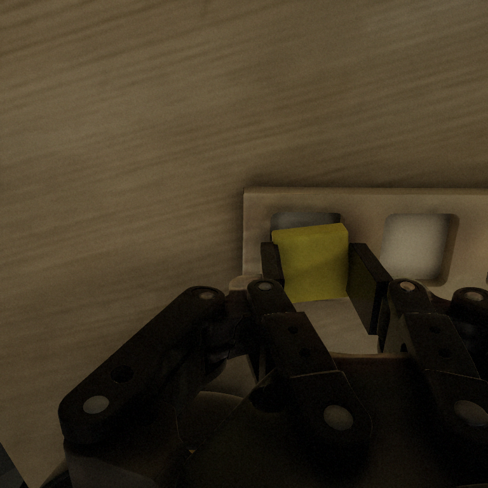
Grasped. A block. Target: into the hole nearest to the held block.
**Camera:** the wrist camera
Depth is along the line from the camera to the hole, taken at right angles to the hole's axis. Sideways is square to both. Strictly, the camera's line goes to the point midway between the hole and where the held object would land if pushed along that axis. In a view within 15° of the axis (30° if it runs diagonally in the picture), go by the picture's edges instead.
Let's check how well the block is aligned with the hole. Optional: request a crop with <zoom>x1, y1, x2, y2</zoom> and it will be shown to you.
<zoom>230, 170, 380, 320</zoom>
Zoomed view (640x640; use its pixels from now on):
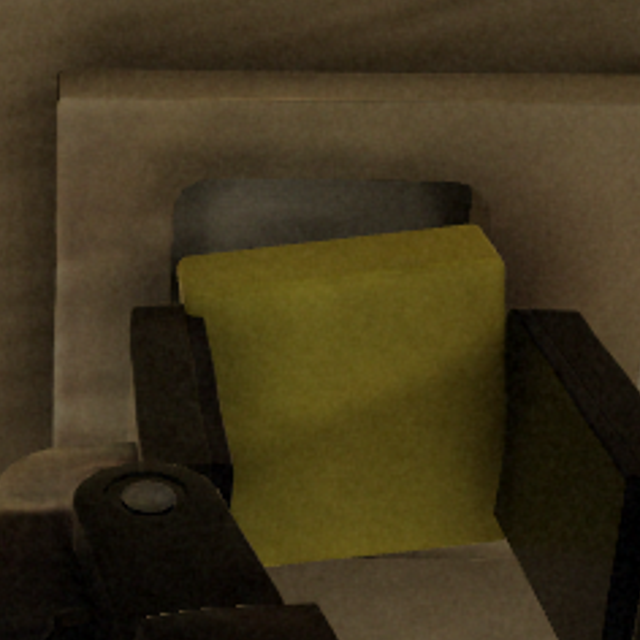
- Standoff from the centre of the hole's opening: 9.4 mm
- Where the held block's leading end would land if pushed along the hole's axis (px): (323, 343)
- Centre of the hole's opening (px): (322, 340)

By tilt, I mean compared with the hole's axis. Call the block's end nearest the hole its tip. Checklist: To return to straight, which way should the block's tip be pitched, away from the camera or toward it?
The tip should be pitched 3° away from the camera.

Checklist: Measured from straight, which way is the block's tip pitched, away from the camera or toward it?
The tip is pitched 3° toward the camera.

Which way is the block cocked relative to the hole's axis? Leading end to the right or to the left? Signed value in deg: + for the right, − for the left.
0

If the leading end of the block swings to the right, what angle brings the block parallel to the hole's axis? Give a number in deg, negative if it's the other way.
0
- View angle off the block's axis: 27°
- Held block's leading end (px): (335, 377)

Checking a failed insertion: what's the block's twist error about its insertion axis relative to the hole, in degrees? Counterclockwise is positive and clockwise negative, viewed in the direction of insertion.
7°

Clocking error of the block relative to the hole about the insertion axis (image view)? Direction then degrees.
CCW 7 deg

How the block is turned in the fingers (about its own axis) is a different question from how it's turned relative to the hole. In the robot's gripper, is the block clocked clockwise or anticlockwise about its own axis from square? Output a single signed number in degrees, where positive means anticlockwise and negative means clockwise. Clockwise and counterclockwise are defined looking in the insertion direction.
7
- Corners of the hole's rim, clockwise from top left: (173, 176), (494, 182), (461, 494), (161, 489)
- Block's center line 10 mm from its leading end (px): (352, 420)
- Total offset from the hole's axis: 0.3 mm
